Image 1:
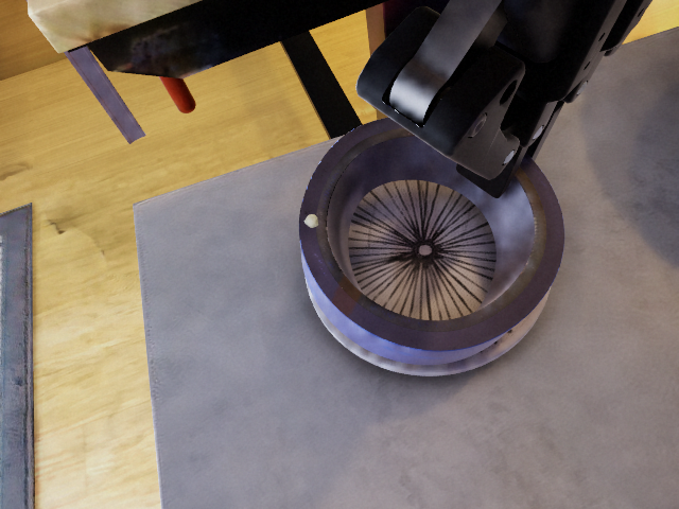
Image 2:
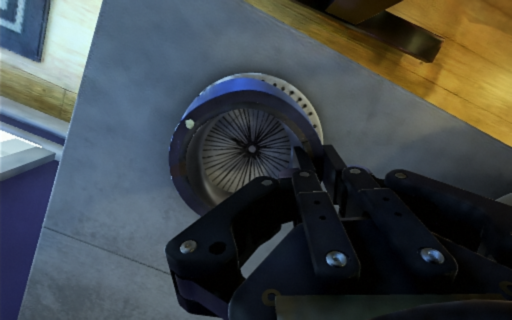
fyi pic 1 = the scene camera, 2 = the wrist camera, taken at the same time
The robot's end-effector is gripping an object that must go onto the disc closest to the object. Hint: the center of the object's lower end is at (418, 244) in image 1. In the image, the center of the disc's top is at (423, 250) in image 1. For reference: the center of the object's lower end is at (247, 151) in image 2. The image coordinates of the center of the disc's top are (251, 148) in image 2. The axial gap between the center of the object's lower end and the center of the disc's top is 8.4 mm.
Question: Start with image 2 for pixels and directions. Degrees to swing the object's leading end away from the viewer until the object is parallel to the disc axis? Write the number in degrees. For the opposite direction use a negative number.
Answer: 9
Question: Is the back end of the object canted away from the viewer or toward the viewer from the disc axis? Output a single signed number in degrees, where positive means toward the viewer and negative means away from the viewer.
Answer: -9
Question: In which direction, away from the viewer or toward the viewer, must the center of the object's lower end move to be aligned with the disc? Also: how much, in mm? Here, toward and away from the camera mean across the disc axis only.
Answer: away, 0.3 mm
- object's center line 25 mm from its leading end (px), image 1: (425, 217)
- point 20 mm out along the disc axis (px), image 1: (424, 225)
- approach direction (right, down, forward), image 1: [0.14, 0.48, 0.86]
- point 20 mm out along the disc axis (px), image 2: (250, 156)
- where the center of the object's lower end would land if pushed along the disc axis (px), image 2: (247, 147)
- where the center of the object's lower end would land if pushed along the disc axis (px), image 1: (418, 254)
